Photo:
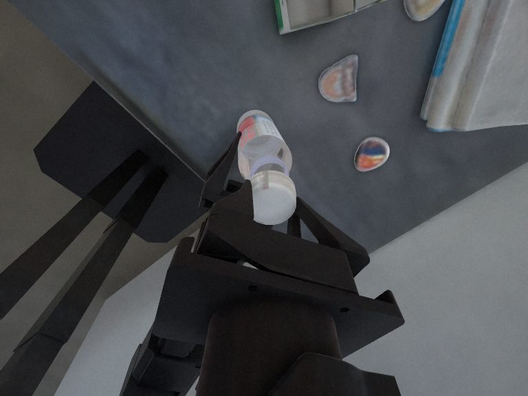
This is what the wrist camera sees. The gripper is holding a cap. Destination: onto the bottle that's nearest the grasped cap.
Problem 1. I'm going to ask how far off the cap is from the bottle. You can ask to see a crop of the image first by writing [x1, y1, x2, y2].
[230, 130, 330, 230]
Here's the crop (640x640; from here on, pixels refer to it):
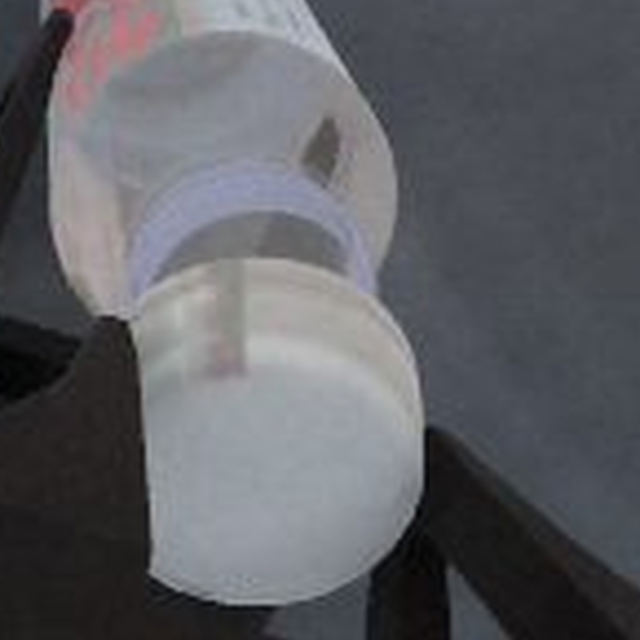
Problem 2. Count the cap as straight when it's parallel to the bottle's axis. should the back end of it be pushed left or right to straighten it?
right
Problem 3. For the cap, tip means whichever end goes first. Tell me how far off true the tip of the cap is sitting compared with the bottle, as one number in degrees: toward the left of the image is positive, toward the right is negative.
-7.9°
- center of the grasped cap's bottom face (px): [254, 392]
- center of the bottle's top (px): [257, 317]
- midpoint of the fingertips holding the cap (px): [258, 413]
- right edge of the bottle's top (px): [376, 283]
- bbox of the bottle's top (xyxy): [134, 202, 378, 423]
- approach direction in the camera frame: [-0.11, -0.50, 0.86]
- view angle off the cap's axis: 35.1°
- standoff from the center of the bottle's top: 22.3 mm
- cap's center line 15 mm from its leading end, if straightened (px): [270, 452]
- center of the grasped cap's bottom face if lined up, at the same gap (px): [279, 391]
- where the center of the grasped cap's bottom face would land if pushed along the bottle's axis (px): [234, 317]
